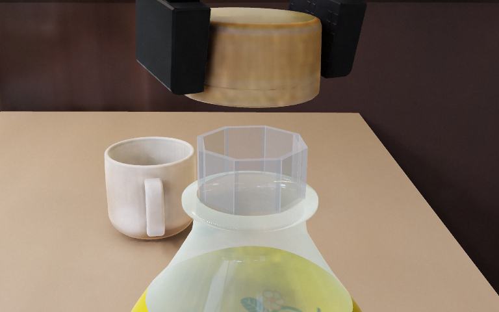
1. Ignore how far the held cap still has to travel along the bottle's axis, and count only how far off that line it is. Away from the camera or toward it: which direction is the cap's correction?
Toward the camera.
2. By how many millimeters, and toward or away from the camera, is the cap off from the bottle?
1.7 mm away from the camera.
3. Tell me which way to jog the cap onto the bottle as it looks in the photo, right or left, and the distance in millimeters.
Right, 0.9 millimeters
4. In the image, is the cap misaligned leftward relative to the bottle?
Yes
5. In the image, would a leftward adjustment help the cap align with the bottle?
No
